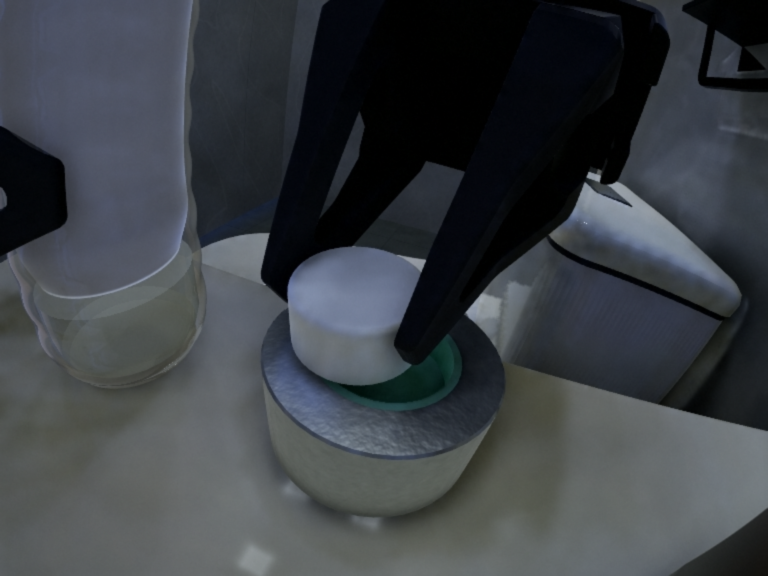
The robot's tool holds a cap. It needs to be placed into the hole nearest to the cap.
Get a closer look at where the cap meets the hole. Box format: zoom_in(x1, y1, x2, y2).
zoom_in(180, 150, 560, 530)
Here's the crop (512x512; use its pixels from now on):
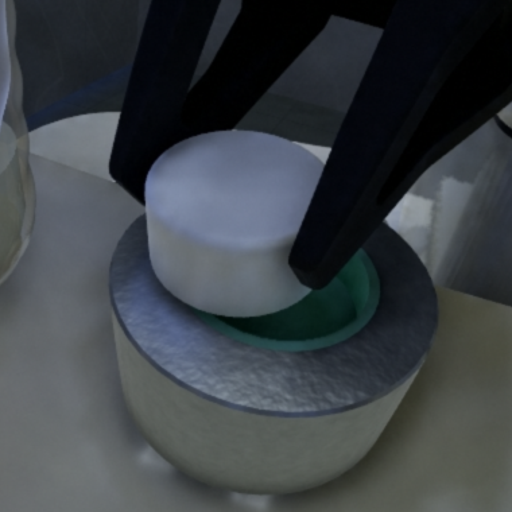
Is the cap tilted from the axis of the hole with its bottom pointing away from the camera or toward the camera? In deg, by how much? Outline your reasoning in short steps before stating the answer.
Bottom at (238, 246)
10 mm back along its center line: (240, 202)
If it were straight, that would be at (244, 199)
The difference has a component of 3.4 px toward the camera
At about 3.52 px/mm, that's 3.4 / 3.52 = 1.0 mm
Its tail end leans asin(1.0 / 10) = 6° that way, so its bottom points away from the camera
Answer: away, 6°
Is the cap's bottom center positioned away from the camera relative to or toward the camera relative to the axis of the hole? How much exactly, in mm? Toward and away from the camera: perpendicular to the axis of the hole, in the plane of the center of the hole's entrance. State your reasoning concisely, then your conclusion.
Bottom at (238, 246), hole at (279, 269)
Gap along the axis ≈ 3.4 mm
Pushed straight in, it lands at (236, 261)
Its miss has a component of 0.4 px away from the camera
Scale that way ≈ 3.72 px/mm
Offset = 0.4 / 3.72 = 0.1 mm
Answer: away, 0.1 mm
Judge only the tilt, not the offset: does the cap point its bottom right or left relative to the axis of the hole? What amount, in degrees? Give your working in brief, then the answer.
Bottom at (238, 246)
10 mm back along its center line: (240, 202)
If it were straight, that would be at (244, 199)
The difference has a component of 2.5 px left
At about 6.22 px/mm, that's 2.5 / 6.22 = 0.4 mm
Its tail end leans asin(0.4 / 10) = 2° that way, so its bottom points right
Answer: right, 2°
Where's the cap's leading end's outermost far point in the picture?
(249, 192)
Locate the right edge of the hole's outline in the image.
(369, 282)
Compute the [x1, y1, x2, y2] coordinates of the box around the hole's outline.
[186, 214, 369, 340]
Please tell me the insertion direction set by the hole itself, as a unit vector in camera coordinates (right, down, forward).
[-0.14, 0.84, 0.53]
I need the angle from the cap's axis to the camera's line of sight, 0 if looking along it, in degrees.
45°
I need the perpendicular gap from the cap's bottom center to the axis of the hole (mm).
7.8 mm
